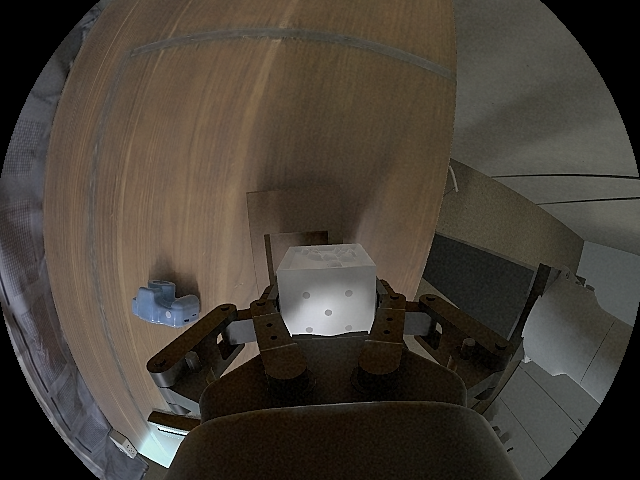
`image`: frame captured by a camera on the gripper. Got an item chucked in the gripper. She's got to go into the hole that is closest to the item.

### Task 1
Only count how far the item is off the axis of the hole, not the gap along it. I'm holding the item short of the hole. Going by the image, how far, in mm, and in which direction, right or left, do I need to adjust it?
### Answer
23.6 mm, left

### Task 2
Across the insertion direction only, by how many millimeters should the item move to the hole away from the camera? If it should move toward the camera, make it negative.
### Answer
-3.2 mm

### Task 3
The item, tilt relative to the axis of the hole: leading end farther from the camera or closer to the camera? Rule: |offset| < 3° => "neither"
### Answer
neither

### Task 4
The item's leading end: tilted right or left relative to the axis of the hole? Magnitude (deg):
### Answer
0°

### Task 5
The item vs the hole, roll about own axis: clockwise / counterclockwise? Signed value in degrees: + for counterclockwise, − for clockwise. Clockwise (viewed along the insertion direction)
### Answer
-1
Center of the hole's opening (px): (298, 263)
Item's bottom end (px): (326, 278)
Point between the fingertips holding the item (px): (326, 290)
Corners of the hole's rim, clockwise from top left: (263, 234), (328, 230), (331, 291), (271, 294)
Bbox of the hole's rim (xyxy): [263, 230, 331, 294]
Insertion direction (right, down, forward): [0.00, -0.19, 0.98]
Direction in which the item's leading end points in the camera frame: [0.00, -0.21, 0.98]
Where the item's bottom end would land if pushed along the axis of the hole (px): (325, 270)
